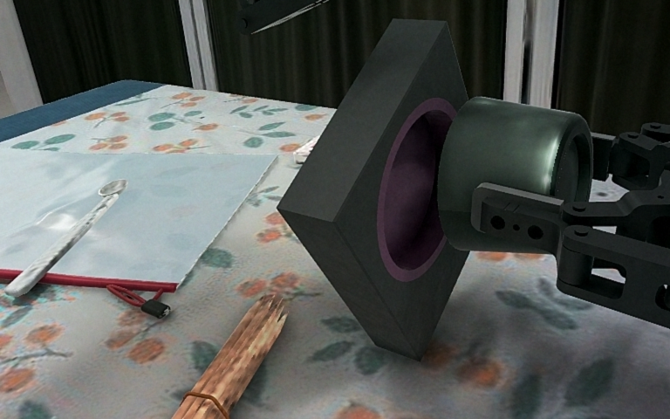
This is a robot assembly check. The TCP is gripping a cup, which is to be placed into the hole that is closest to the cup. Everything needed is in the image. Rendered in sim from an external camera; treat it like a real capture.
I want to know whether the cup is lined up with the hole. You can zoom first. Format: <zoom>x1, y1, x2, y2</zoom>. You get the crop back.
<zoom>320, 0, 660, 340</zoom>
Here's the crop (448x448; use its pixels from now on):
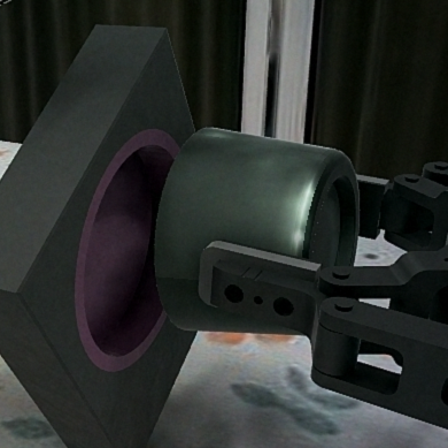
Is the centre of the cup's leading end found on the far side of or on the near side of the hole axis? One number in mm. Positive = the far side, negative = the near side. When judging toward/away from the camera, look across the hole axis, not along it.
+22.3
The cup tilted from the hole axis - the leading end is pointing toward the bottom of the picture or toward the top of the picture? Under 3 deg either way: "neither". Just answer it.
Down
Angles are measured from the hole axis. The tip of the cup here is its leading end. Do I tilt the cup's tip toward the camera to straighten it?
Yes.
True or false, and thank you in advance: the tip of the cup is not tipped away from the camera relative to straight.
False
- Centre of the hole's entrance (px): (138, 252)
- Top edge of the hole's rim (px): (160, 146)
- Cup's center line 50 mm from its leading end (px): (334, 244)
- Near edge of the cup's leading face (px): (156, 220)
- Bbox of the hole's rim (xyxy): [83, 144, 184, 356]
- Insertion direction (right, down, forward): [-0.82, -0.20, 0.54]
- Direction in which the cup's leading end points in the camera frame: [-0.80, -0.13, 0.58]
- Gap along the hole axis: 13.6 mm
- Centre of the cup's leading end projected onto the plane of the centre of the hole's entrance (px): (169, 224)
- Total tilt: 5 deg
